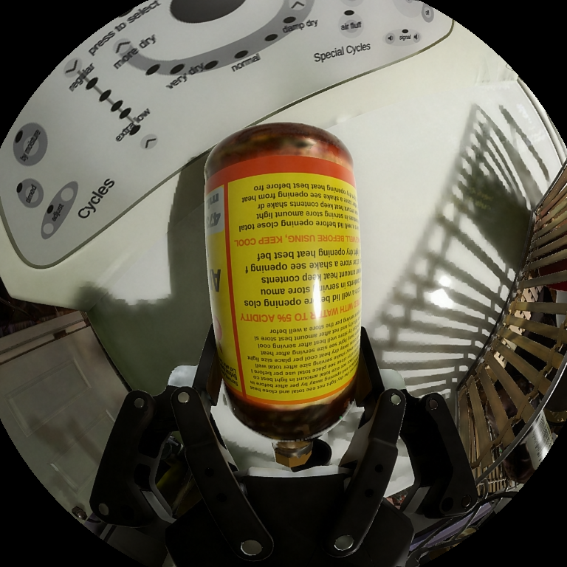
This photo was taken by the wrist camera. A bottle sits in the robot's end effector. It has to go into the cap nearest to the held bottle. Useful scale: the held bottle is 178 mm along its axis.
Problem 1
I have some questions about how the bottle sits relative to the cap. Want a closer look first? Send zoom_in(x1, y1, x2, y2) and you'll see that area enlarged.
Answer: zoom_in(200, 350, 360, 510)
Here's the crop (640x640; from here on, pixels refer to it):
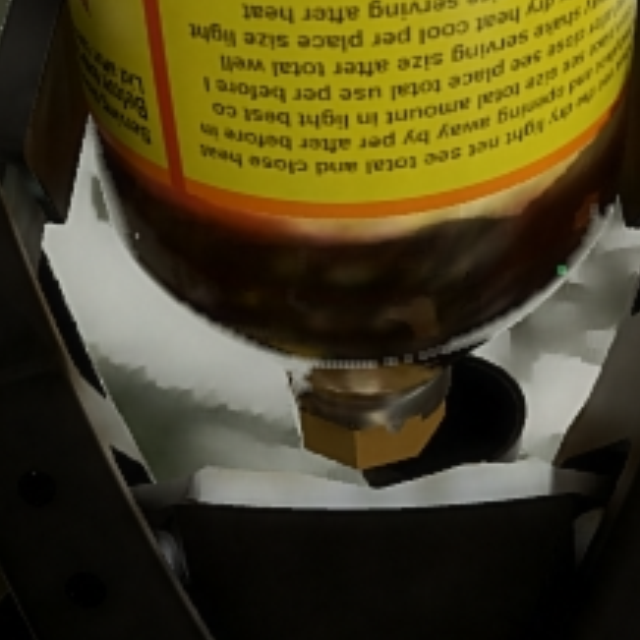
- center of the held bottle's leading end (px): (367, 413)
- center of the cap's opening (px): (439, 411)
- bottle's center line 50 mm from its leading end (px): (354, 201)
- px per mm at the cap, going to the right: 5.7
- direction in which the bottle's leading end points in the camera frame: [0.05, 0.99, 0.13]
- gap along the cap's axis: 6.8 mm
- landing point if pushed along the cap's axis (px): (368, 434)
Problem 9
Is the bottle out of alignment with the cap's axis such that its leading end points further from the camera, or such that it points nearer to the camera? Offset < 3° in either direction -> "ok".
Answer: ok
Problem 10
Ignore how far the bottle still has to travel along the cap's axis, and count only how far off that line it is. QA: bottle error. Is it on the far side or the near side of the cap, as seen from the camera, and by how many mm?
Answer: Near side, 4.6 mm
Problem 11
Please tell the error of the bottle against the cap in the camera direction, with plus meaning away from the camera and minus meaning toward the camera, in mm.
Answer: -4.6 mm
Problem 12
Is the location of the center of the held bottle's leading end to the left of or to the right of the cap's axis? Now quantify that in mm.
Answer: left, 12.5 mm
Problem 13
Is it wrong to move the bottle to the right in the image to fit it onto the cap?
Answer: No
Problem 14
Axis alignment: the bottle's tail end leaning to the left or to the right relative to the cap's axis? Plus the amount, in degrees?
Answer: right, 1°
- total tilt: 1°
